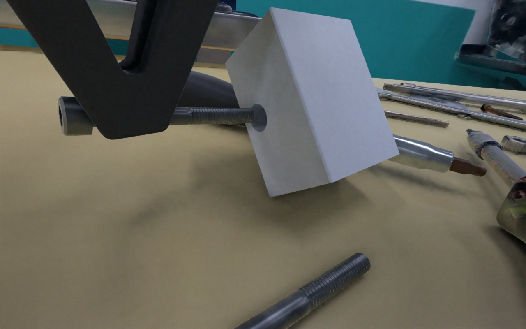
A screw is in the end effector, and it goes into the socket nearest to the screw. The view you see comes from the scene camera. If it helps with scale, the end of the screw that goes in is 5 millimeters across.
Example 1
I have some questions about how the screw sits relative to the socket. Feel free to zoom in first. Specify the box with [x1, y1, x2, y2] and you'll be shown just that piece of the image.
[180, 40, 310, 170]
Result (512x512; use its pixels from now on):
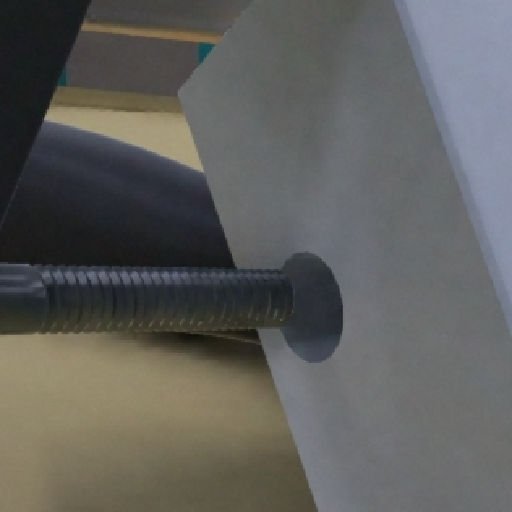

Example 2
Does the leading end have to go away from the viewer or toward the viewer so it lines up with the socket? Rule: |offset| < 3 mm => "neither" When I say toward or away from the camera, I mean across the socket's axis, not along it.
neither

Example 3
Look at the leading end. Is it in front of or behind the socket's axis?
behind

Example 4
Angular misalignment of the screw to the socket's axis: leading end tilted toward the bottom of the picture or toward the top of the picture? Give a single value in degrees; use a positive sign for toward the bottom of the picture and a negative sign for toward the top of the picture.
6

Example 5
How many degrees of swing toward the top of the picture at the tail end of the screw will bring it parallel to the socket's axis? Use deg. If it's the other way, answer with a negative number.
-6

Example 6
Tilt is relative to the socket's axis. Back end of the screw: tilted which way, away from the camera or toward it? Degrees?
Toward the camera, 3°

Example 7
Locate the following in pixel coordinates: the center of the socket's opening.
(308, 308)

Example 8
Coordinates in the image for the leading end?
(280, 298)

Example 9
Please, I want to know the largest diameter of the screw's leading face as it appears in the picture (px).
59 px

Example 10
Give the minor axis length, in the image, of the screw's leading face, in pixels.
37 px

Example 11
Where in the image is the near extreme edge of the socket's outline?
(343, 303)

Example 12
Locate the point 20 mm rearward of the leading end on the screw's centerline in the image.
(66, 299)

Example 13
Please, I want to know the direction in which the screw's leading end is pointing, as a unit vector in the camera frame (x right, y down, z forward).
[0.75, -0.12, 0.65]

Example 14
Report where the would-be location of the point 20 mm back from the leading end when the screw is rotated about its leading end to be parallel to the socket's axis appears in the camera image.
(64, 330)

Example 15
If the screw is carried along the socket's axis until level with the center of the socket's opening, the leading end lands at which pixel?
(291, 297)

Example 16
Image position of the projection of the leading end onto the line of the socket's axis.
(296, 309)

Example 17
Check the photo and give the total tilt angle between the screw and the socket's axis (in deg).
7 degrees
